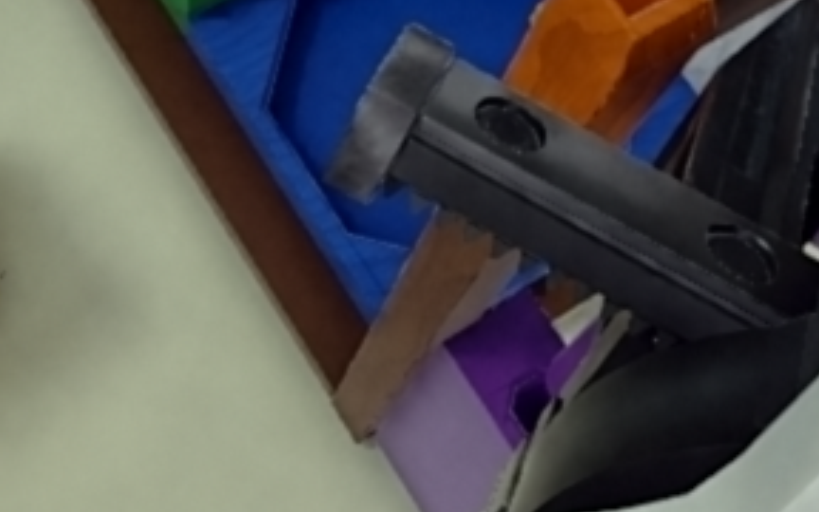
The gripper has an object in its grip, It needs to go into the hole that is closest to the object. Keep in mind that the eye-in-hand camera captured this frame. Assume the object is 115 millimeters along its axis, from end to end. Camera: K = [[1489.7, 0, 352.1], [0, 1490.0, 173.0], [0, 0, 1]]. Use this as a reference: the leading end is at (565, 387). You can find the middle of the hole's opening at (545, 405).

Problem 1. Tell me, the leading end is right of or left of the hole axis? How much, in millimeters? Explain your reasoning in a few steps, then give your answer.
Leading end at (565, 387), hole at (545, 405)
Gap along the axis ≈ 4.8 mm
Pushed straight in, it lands at (558, 392)
Its miss has a component of 13.2 px right
Scale that way ≈ 5.39 px/mm
Offset = 13.2 / 5.39 = 2.4 mm
Answer: right, 2.4 mm
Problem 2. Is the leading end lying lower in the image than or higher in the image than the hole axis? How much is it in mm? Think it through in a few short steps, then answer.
Leading end at (565, 387), hole at (545, 405)
Gap along the axis ≈ 4.8 mm
Pushed straight in, it lands at (558, 392)
Its miss has a component of 12.9 px up in the image
Scale that way ≈ 5.47 px/mm
Offset = 12.9 / 5.47 = 2.4 mm
Answer: higher, 2.4 mm
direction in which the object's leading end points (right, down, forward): [-0.23, 0.46, 0.86]
